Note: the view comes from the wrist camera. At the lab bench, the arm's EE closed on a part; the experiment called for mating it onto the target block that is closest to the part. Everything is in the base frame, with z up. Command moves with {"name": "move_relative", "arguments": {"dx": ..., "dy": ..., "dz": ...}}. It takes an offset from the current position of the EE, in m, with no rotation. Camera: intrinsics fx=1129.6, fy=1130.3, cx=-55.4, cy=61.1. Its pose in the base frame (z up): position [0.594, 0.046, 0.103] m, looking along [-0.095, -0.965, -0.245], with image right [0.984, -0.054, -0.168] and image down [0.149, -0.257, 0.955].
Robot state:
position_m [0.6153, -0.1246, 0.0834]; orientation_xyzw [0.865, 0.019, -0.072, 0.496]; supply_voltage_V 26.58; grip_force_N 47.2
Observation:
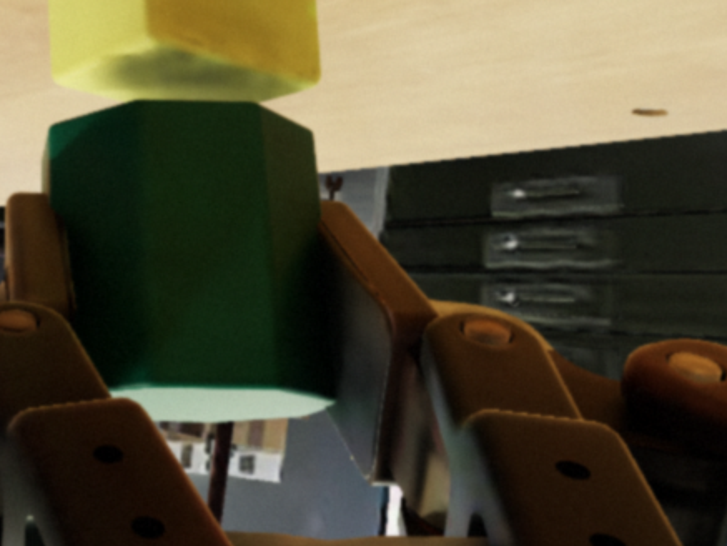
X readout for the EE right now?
0.6153
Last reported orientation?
[0.865, 0.019, -0.072, 0.496]
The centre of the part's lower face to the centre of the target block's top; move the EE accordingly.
{"name": "move_relative", "arguments": {"dx": -0.0002, "dy": -0.0007, "dz": -0.0088}}
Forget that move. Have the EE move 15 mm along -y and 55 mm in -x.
{"name": "move_relative", "arguments": {"dx": -0.0550, "dy": -0.0150, "dz": 0.0000}}
